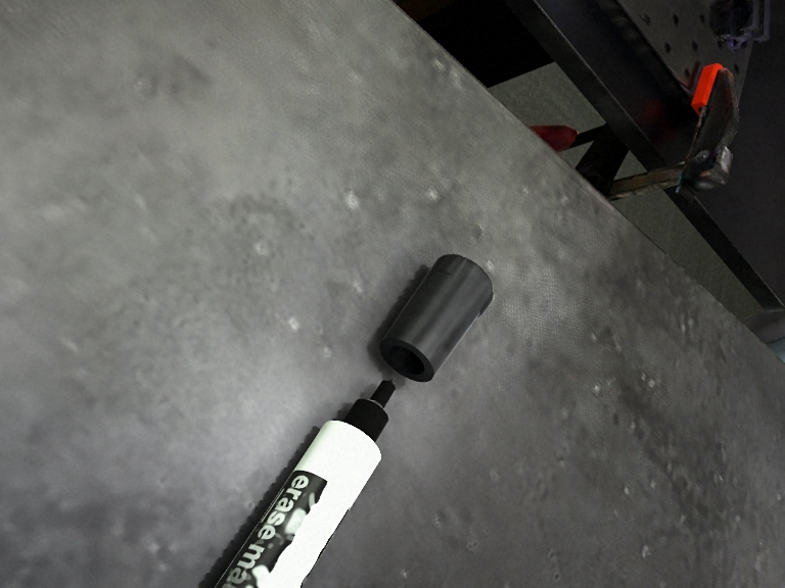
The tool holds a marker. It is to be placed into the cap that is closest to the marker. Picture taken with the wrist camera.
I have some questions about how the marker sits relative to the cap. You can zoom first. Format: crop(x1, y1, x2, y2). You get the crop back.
crop(280, 300, 440, 460)
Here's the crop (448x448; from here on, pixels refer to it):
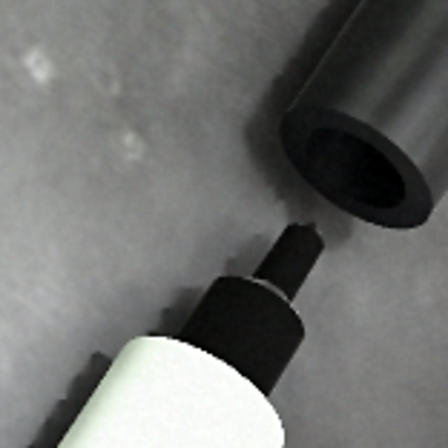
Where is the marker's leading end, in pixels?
(315, 222)
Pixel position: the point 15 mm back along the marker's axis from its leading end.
(235, 346)
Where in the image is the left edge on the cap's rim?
(307, 134)
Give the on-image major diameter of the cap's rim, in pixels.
117
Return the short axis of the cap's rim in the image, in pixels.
56
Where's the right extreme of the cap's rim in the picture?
(403, 202)
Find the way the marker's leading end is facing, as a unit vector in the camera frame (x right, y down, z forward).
[0.47, -0.67, 0.58]
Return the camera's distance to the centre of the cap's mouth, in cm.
21.8 cm
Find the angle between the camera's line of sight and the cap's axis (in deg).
61.1
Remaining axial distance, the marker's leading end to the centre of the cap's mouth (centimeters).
0.50 cm
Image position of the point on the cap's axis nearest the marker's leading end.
(326, 208)
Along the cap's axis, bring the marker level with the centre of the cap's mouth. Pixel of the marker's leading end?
(343, 183)
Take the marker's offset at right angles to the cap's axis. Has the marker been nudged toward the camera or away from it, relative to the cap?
Away from it
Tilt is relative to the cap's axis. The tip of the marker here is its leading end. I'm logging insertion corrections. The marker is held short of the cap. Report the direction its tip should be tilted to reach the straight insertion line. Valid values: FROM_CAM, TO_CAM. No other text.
TO_CAM
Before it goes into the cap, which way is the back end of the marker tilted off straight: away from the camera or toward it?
The back end is tilted 3.5° toward the camera.
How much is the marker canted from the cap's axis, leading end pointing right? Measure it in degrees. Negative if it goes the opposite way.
-2.2
